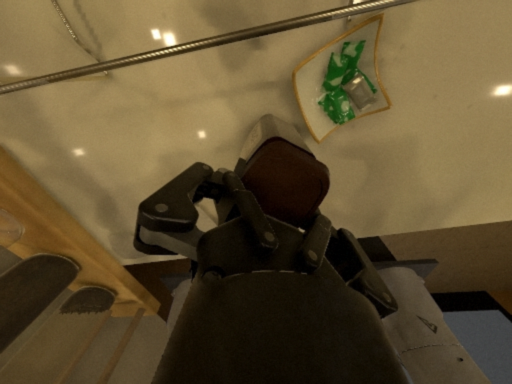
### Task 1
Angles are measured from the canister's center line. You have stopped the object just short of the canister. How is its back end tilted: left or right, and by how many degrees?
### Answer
Left, 7°
